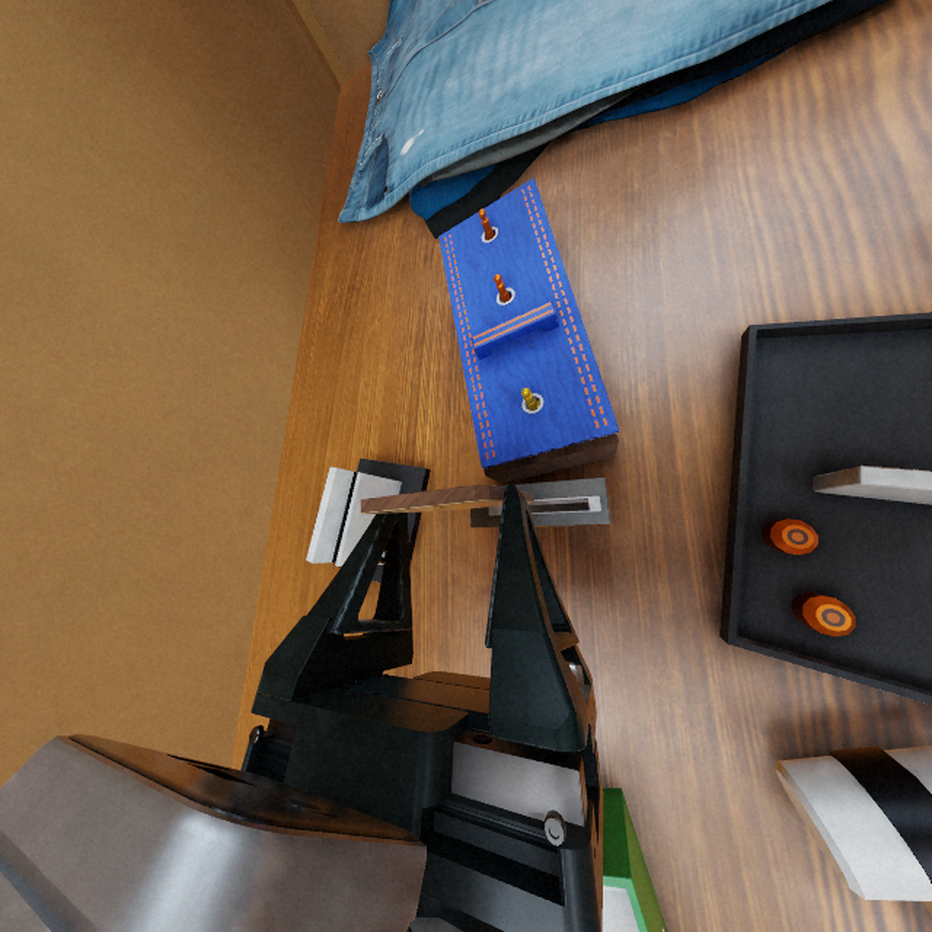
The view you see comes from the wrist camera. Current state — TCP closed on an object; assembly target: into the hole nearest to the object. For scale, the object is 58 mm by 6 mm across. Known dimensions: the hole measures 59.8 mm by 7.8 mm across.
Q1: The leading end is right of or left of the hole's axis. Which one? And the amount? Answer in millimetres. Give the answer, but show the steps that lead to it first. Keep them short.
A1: Leading end at (492, 502), hole at (540, 506)
Gap along the axis ≈ 2.3 mm
Pushed straight in, it lands at (493, 502)
Its miss has a component of 46.2 px left
Scale that way ≈ 1.43 px/mm
Offset = 46.2 / 1.43 = 32.3 mm
Answer: Left, 32.3 mm
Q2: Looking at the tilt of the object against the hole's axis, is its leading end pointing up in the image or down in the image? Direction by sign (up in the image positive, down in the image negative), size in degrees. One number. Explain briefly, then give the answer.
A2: Leading end at (492, 502)
50 mm back along its center line: (465, 501)
If it were straight, that would be at (464, 495)
The difference has a component of 6.7 px down in the image
At about 1.84 px/mm, that's 6.7 / 1.84 = 3.6 mm
Its tail end leans asin(3.6 / 50) = 4° that way, so its leading end points up in the image
Answer: 4
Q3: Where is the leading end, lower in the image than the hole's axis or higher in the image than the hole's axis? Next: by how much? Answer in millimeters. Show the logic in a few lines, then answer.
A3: Leading end at (492, 502), hole at (540, 506)
Gap along the axis ≈ 2.3 mm
Pushed straight in, it lands at (493, 502)
Its miss has a component of 5.6 px up in the image
Scale that way ≈ 1.46 px/mm
Offset = 5.6 / 1.46 = 3.8 mm
Answer: Higher, 3.8 mm
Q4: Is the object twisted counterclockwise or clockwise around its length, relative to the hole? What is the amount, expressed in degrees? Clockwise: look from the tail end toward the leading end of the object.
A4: Counterclockwise, 2 degrees
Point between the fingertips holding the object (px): (449, 498)
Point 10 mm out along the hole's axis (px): (537, 505)
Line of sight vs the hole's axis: 10 degrees
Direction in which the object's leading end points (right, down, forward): [0.38, 0.12, 0.92]
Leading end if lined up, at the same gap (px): (539, 506)
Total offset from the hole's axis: 32.4 mm
